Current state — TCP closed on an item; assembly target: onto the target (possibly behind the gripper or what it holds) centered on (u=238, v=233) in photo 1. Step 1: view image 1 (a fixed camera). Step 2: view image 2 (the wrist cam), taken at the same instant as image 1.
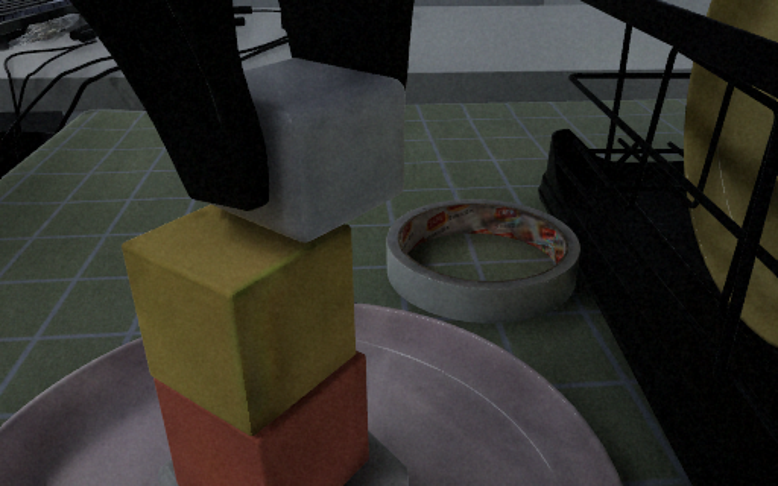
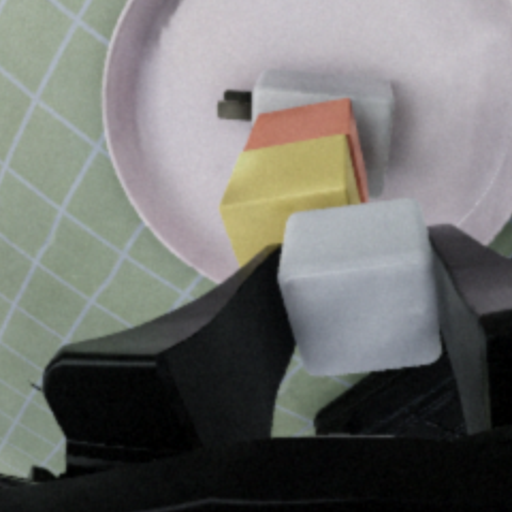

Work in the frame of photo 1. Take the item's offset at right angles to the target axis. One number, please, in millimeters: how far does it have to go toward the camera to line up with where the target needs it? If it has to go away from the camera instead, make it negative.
+9 mm
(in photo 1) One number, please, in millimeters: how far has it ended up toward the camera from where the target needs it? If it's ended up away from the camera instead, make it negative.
-9 mm
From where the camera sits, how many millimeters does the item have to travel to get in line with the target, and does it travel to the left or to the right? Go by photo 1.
15 mm, to the left
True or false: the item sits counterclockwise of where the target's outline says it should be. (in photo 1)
False.
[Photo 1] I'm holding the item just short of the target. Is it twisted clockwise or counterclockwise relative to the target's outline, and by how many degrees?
Clockwise, 3 degrees.
